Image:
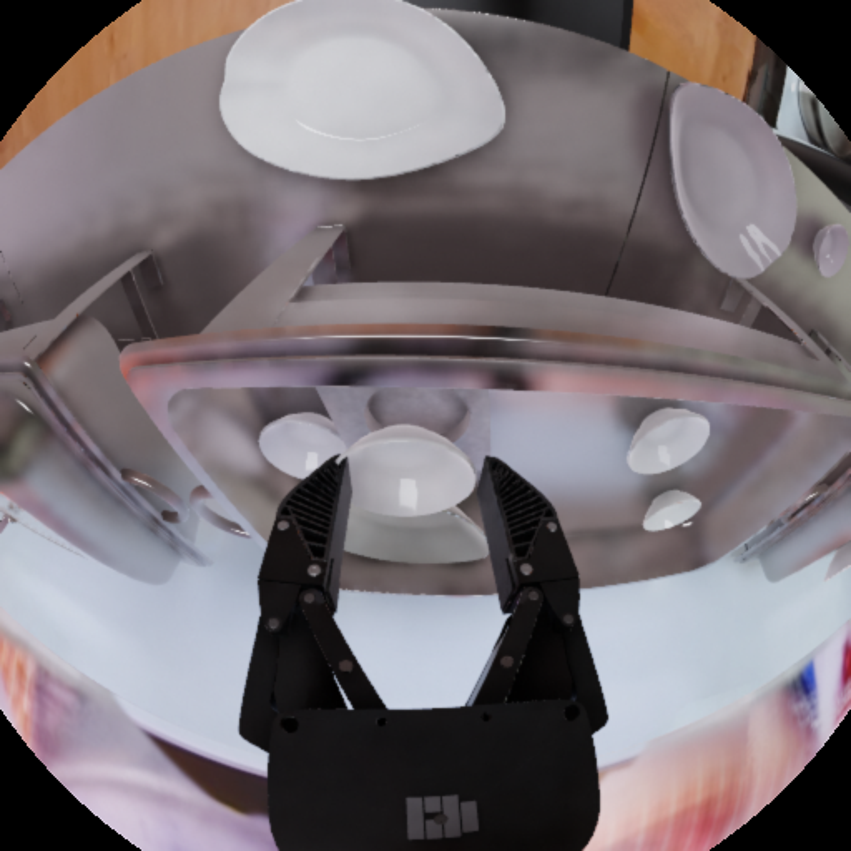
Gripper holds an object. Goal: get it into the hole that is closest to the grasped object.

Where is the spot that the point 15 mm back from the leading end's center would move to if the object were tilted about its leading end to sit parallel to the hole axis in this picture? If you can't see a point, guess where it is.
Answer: [402, 470]
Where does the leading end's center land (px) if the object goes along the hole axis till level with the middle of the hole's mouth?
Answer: [406, 425]
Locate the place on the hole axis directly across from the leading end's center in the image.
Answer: [415, 440]
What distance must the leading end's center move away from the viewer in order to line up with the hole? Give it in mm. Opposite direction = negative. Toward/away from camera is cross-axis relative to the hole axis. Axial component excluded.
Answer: -6
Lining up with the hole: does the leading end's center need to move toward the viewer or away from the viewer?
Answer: toward
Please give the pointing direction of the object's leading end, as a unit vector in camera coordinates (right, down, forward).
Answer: [-0.03, -0.76, 0.65]
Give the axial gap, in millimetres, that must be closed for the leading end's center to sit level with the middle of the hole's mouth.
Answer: 14 mm
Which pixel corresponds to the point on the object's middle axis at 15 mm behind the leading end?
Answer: [404, 470]
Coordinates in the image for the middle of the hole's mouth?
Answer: [416, 419]
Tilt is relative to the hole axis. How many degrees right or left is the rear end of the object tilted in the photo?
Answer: 3° right.
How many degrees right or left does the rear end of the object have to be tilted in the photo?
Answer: 3° left.
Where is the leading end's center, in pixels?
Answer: [404, 446]
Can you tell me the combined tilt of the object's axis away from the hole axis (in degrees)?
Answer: 3
